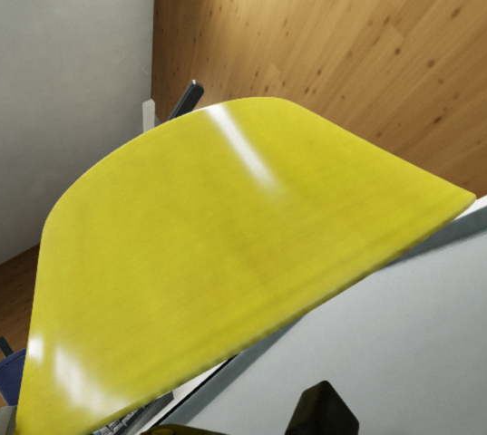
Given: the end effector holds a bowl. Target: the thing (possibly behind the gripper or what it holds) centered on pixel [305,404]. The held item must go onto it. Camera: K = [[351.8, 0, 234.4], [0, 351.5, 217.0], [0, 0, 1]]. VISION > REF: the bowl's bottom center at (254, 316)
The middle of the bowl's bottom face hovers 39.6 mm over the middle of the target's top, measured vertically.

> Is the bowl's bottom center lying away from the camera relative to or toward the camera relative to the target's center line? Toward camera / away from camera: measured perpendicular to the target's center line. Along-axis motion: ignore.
Toward
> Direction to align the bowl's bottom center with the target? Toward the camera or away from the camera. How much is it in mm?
Away, 3.5 mm
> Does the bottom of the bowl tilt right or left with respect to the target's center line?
Left
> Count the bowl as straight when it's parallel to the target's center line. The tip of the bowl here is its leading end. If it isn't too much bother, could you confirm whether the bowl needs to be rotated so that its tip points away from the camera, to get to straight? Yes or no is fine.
Yes
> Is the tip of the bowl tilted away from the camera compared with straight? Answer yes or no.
no
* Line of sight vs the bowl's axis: 87 degrees
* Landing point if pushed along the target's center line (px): (315, 399)
